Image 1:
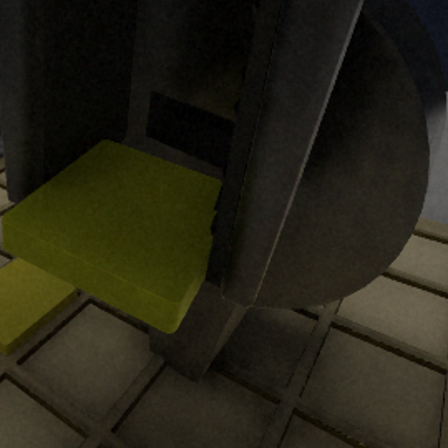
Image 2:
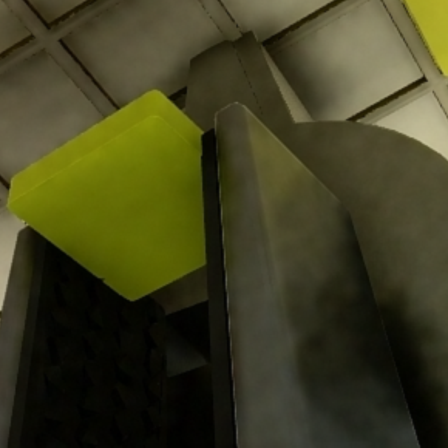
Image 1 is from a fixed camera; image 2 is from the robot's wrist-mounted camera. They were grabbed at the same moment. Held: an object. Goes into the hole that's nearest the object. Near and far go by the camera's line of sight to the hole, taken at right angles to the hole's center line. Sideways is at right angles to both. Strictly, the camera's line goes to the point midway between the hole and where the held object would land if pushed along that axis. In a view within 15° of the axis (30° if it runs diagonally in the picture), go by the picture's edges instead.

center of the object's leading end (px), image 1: [168, 174]
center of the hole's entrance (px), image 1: [212, 139]
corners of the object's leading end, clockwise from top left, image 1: [104, 137], [245, 188], [239, 214], [102, 161]
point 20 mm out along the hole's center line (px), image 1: [151, 181]
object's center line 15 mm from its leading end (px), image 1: [122, 226]
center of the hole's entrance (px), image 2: [257, 313]
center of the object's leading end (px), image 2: [201, 252]
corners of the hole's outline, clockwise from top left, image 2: [164, 316], [348, 247], [363, 310], [167, 378]
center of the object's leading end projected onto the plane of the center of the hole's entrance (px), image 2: [254, 312]
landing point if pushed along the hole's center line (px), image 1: [214, 142]
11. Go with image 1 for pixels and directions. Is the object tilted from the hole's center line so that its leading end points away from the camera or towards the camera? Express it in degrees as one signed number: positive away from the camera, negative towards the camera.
4
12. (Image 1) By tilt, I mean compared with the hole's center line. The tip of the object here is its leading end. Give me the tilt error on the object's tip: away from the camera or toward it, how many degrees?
Away from the camera, 4°
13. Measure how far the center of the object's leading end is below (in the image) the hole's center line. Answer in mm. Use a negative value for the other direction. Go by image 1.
1
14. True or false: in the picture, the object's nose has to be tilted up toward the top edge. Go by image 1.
False
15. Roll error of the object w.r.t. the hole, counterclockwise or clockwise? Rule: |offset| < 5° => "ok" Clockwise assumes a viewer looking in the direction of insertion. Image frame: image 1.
ok
